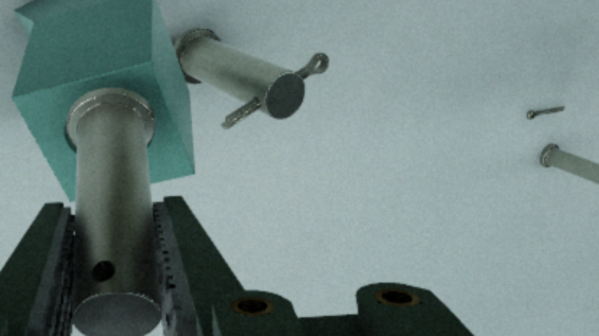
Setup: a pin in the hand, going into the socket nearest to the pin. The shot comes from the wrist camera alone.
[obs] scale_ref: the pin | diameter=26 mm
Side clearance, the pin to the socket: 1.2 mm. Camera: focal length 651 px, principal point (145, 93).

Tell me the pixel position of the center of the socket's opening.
(108, 133)
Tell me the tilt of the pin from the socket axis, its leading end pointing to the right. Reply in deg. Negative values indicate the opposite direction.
-4
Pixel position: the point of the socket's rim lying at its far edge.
(105, 165)
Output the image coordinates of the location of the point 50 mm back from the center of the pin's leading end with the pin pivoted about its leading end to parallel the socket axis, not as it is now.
(99, 256)
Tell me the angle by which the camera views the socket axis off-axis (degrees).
40°
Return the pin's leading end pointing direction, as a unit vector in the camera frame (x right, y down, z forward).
[-0.06, -0.61, 0.79]
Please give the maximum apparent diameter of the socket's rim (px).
89 px
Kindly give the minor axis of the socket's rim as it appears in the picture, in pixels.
67 px
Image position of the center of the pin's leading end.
(111, 121)
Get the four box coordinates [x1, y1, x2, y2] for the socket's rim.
[64, 97, 152, 165]
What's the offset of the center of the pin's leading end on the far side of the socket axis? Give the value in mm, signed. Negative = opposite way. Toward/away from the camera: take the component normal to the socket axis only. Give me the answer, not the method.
-12.7
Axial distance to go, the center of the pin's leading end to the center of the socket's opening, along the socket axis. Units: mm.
9.5 mm
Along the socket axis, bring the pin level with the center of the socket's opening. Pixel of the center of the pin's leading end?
(112, 101)
